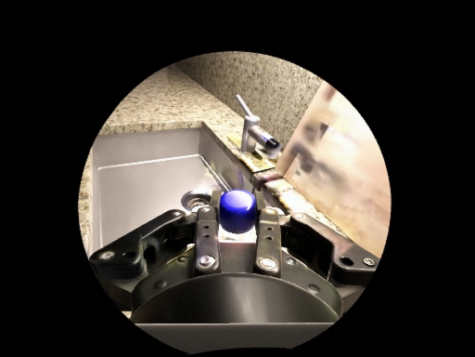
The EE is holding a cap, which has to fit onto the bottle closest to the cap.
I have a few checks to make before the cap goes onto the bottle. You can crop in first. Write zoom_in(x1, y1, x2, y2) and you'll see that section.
zoom_in(190, 180, 290, 280)
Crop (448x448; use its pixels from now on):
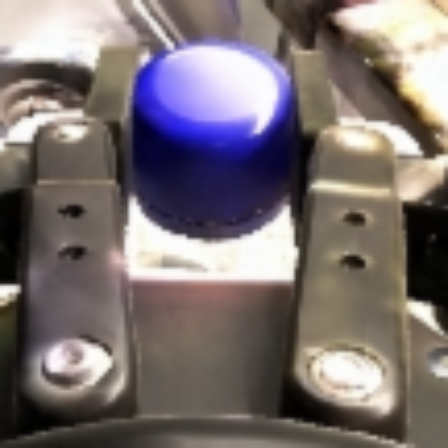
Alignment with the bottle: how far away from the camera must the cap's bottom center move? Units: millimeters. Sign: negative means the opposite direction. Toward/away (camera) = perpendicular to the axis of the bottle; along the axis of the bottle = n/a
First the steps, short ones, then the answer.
Bottom at [212, 180], bottle at [195, 205]
Gap along the axis ≈ 11.5 mm
Pushed straight on, it lands at [205, 222]
Its miss has a component of 14.9 px nearer to the camera
Scale that way ≈ 3.8 px/mm
Offset = 14.9 / 3.8 = 3.9 mm
So: 3.9
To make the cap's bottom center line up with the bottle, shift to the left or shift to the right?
left
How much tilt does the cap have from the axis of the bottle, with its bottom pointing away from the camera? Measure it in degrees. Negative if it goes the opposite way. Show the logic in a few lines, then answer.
Bottom at [212, 180]
20 mm back along its center line: [211, 98]
If it were straight, that would be at [226, 100]
The difference has a component of 0.1 px further from the camera
At about 3.68 px/mm, that's 0.1 / 3.68 = 0.0 mm
Its rear end leans asin(0.0 / 20) = 0° that way
So: 0
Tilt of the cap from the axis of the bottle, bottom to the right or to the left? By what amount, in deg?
right, 8°
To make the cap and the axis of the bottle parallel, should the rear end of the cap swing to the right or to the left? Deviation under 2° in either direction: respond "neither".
right
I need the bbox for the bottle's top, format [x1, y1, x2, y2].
[131, 159, 257, 255]
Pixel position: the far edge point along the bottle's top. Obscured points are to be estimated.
[202, 160]
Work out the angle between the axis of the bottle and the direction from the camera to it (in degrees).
43°
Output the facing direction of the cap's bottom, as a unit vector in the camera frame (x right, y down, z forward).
[0.01, 0.83, 0.56]
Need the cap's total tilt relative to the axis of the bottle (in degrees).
8°
